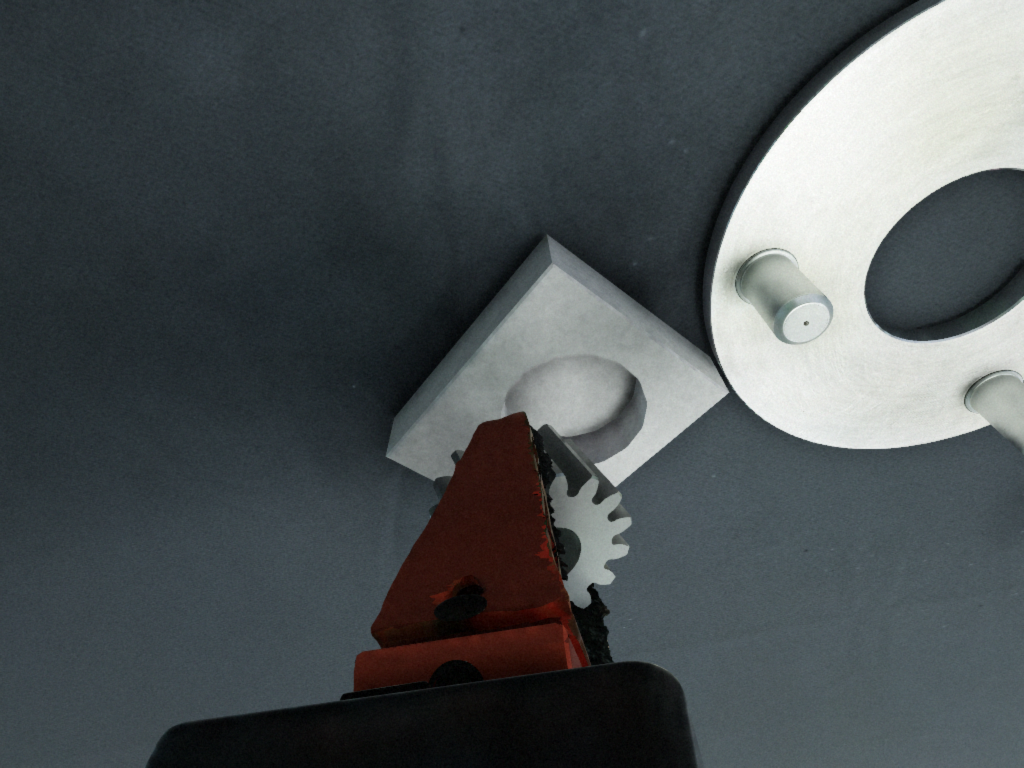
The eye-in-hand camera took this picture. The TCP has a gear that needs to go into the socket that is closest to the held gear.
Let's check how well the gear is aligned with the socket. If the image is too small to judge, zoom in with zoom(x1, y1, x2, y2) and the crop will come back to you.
zoom(270, 260, 680, 670)
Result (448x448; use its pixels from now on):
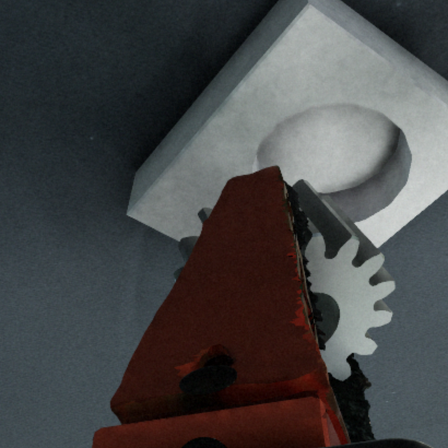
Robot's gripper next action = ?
Swing the gear's rear end 20° to the left and 9° further from the camera, pivoting on its leading end. Shift the gear 20 mm to the right. Then push it straight in.
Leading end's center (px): x=261, y=255
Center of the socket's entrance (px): x=332, y=169
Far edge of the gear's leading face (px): x=275, y=322
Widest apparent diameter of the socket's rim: 158 px
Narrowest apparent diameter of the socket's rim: 123 px
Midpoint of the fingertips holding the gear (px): x=277, y=270
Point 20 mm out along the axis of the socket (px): x=340, y=219
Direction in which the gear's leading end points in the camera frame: [-0.35, -0.39, 0.85]
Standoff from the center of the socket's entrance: 30 mm
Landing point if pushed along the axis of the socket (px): x=259, y=175
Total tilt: 22°
